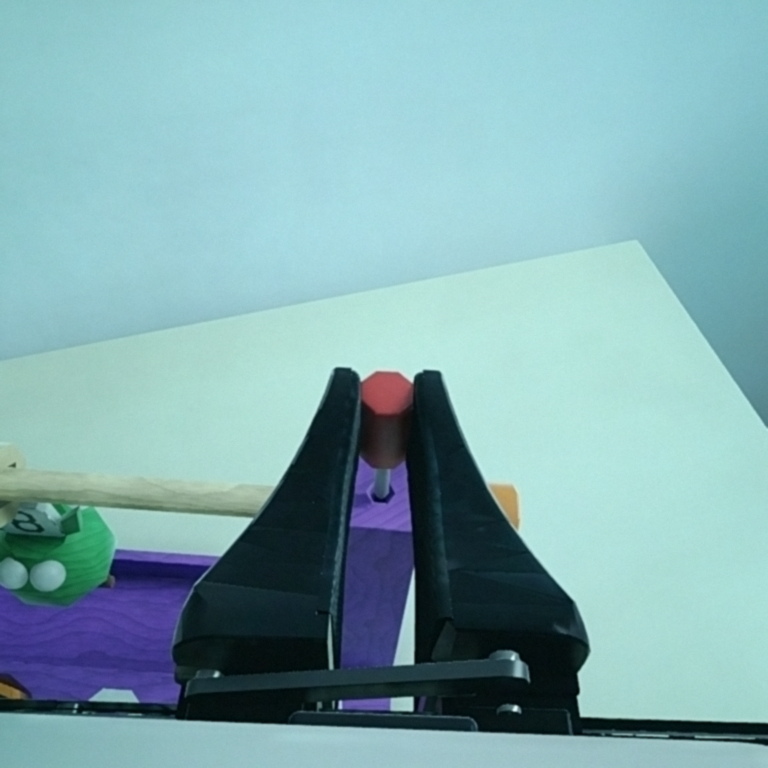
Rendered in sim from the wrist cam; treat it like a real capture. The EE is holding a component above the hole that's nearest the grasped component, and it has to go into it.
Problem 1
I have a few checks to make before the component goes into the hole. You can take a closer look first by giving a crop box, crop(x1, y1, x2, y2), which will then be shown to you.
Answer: crop(320, 430, 430, 540)
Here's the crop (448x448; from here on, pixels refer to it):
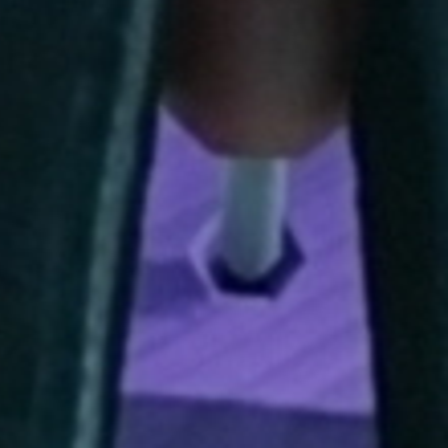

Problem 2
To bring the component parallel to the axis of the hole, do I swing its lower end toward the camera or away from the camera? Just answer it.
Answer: Away

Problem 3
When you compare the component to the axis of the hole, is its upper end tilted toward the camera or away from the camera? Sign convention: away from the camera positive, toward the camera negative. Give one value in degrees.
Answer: 3

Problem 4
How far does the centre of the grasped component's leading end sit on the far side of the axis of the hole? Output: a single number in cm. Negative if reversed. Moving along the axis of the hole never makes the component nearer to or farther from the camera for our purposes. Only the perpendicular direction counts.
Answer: -0.18

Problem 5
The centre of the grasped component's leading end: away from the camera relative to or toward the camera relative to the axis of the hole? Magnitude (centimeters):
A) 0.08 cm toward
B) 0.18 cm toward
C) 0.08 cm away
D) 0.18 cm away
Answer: B

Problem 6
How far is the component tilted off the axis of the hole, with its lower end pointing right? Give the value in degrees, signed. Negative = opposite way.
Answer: 1
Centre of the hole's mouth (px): (245, 254)
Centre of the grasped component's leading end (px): (248, 267)
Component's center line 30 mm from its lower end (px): (263, 21)
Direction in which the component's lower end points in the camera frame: [-0.03, 0.62, 0.79]
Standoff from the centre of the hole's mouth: 0.17 cm
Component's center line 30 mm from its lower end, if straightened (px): (266, 48)
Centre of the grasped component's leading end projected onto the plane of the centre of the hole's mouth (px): (247, 277)
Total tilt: 4°
